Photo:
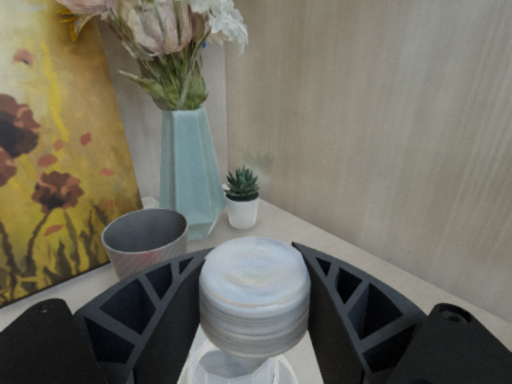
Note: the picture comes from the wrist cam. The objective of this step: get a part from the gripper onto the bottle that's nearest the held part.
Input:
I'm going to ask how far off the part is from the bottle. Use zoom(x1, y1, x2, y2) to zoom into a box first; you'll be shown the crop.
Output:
zoom(130, 144, 370, 384)
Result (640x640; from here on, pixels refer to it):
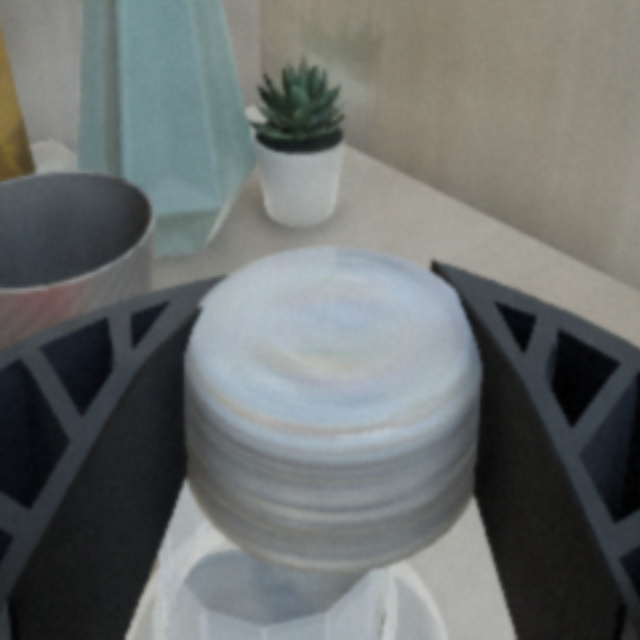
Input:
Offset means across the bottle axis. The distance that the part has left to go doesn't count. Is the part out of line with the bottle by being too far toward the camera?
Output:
Yes
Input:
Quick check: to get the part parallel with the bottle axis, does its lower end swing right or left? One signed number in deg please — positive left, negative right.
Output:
0
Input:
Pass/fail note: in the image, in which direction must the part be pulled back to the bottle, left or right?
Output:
Left
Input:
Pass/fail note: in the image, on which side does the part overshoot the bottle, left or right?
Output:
Right
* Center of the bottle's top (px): [274, 517]
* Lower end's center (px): [332, 442]
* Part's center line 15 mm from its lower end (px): [333, 357]
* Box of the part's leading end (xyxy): [184, 344, 481, 578]
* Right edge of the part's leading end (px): [477, 438]
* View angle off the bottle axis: 38 degrees
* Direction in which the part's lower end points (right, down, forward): [-0.01, 0.91, 0.42]
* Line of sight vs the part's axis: 44 degrees
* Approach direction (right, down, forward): [-0.01, 0.90, 0.44]
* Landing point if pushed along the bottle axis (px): [331, 522]
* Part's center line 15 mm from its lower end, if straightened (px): [333, 359]
